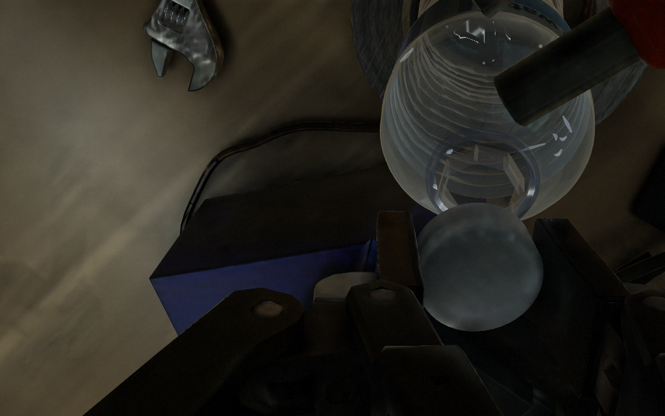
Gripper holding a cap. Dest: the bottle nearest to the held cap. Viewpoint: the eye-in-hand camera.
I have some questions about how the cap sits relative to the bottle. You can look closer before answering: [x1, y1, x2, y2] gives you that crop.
[390, 130, 610, 350]
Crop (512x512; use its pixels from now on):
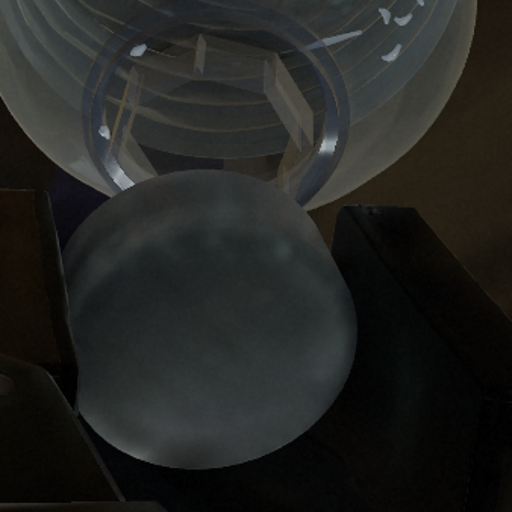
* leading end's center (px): [189, 292]
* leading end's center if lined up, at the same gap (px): [194, 297]
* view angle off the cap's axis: 35°
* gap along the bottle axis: 27.7 mm
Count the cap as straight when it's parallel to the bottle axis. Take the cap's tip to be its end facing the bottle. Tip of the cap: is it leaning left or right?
Left.
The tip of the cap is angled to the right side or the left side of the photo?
It is angled to the left side.
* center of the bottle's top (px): [207, 155]
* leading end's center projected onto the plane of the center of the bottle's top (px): [203, 150]
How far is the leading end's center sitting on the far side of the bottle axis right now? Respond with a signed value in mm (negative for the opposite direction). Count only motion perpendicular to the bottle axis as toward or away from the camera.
-0.5
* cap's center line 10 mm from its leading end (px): [207, 355]
